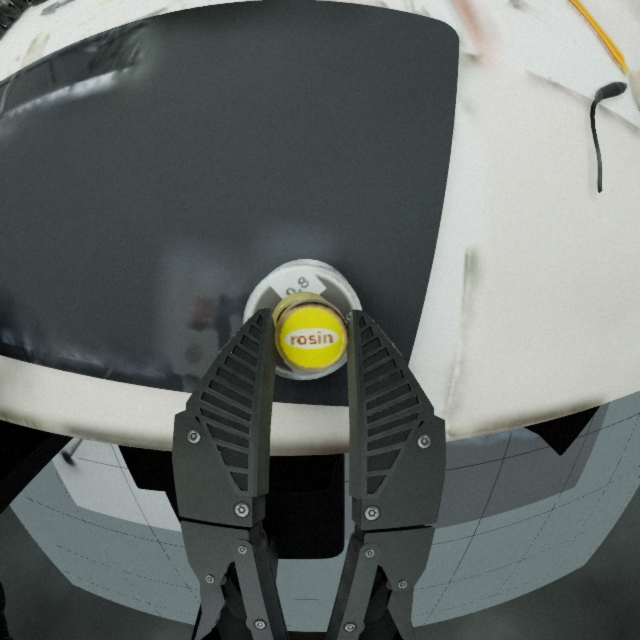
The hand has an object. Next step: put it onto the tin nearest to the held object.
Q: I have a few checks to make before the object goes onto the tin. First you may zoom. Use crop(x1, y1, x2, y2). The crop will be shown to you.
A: crop(240, 260, 370, 390)
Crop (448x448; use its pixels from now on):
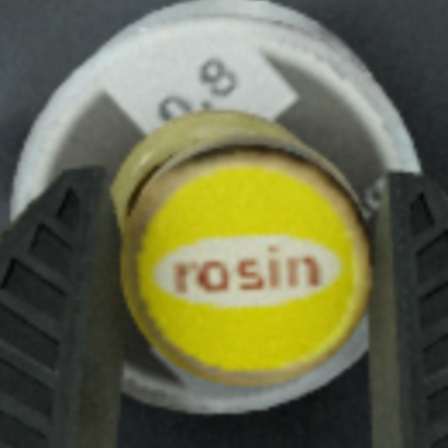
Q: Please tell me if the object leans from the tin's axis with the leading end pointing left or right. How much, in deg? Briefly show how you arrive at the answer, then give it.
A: Leading end at [248, 252]
10 mm back along its center line: [246, 278]
If it were straight, that would be at [247, 277]
The difference has a component of 0.8 px left
At about 8.77 px/mm, that's 0.8 / 8.77 = 0.1 mm
Its rear end leans asin(0.1 / 10) = 1° that way, so its leading end points right
Answer: 1° right
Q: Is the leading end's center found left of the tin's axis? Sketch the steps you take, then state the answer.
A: Leading end at [248, 252], tin at [216, 239]
Gap along the axis ≈ 3.2 mm
Pushed straight on, it lands at [248, 244]
Its miss has a component of 32.2 px right
Scale that way ≈ 7.96 px/mm
Offset = 32.2 / 7.96 = 4.0 mm
Answer: no
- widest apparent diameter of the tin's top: 214 px
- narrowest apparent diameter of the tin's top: 203 px
